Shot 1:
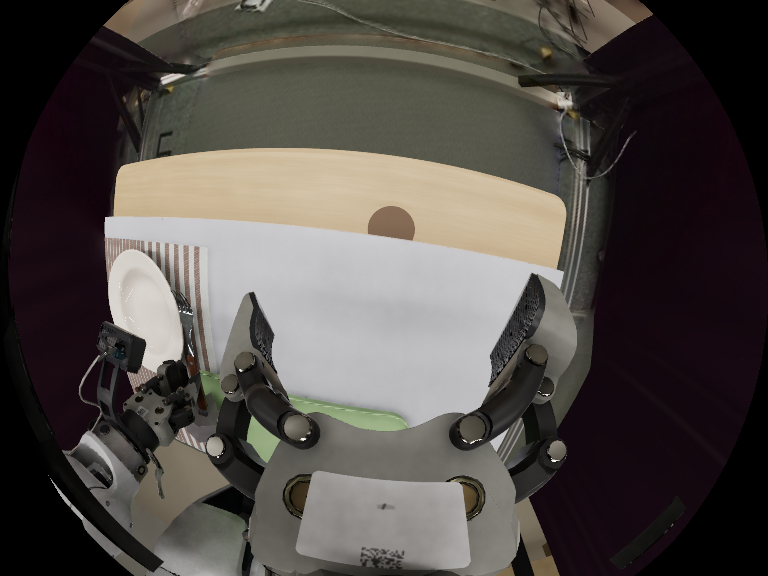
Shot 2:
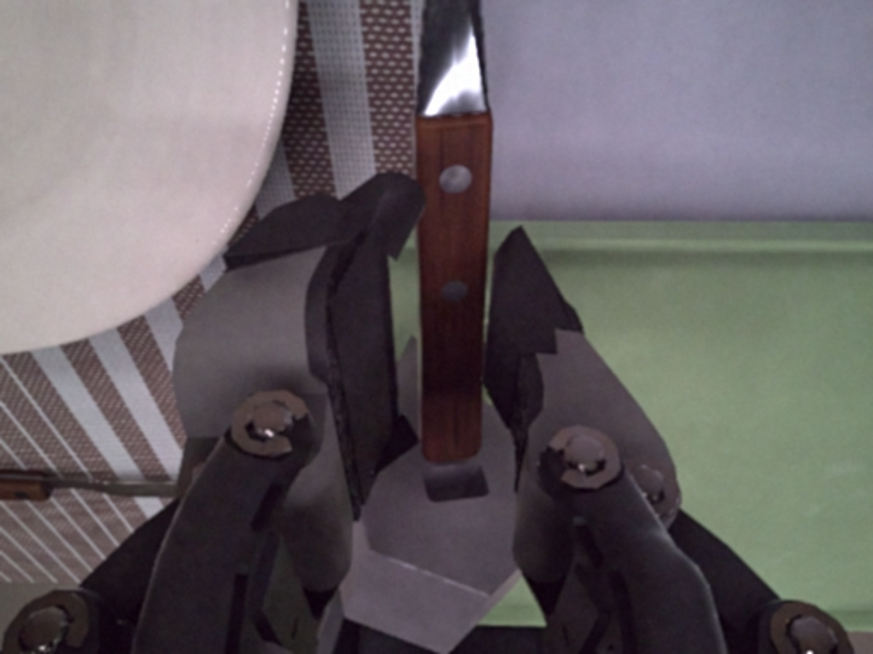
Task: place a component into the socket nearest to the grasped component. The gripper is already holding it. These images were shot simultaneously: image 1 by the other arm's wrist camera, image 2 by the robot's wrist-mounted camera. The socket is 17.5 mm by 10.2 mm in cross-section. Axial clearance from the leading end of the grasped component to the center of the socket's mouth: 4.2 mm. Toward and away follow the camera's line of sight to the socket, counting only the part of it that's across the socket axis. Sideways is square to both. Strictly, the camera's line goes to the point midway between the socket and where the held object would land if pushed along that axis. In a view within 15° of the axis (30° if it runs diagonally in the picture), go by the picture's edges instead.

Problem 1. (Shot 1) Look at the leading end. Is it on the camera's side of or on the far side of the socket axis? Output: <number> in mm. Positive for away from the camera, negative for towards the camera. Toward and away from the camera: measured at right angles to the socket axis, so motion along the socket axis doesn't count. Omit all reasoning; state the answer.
+7.4

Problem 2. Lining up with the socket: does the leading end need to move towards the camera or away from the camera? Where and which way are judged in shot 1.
Towards

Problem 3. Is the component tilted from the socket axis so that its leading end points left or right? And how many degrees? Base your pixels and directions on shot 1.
11° right

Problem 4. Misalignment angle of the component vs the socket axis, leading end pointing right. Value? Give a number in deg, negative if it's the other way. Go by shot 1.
+11

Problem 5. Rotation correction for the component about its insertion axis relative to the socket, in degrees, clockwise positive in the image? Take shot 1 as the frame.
-7

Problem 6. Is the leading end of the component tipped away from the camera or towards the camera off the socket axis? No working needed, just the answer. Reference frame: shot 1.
Towards

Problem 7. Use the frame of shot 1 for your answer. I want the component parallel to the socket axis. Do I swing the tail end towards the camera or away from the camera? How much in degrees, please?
8° towards

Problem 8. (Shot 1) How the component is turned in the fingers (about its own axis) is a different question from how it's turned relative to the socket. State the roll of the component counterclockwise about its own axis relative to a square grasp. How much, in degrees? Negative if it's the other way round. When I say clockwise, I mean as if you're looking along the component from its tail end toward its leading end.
+9

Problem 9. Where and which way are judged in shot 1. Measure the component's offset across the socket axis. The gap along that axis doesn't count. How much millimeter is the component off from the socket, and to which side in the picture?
1.8 mm to the right

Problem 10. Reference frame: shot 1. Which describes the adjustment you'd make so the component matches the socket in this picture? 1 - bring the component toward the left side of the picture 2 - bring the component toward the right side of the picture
1
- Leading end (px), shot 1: [203, 408]
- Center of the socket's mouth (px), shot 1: [202, 413]
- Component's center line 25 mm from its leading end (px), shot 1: [200, 396]
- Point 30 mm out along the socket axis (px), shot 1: [202, 400]
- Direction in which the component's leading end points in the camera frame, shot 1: [-0.14, 0.96, 0.24]
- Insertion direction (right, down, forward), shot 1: [-0.37, 0.90, 0.24]
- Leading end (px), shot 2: [449, 449]
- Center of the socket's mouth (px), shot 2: [455, 482]
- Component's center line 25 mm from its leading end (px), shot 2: [450, 391]
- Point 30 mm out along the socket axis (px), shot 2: [487, 418]
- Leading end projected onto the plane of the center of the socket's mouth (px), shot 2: [446, 457]
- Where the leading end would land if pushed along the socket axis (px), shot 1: [203, 409]
